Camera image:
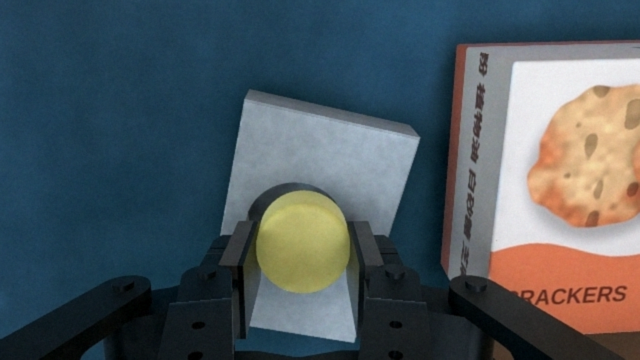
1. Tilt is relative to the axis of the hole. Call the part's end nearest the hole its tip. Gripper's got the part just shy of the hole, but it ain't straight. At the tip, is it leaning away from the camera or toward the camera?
Away
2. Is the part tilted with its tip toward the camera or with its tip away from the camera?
It's tilted 9° with its tip away from the camera.
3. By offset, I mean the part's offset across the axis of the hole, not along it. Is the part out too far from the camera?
No
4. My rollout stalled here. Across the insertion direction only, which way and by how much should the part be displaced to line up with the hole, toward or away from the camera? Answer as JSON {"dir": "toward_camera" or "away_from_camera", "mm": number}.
{"dir": "away_from_camera", "mm": 0.8}
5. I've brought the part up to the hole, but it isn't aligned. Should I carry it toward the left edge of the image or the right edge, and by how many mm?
The left edge, 3.2 mm
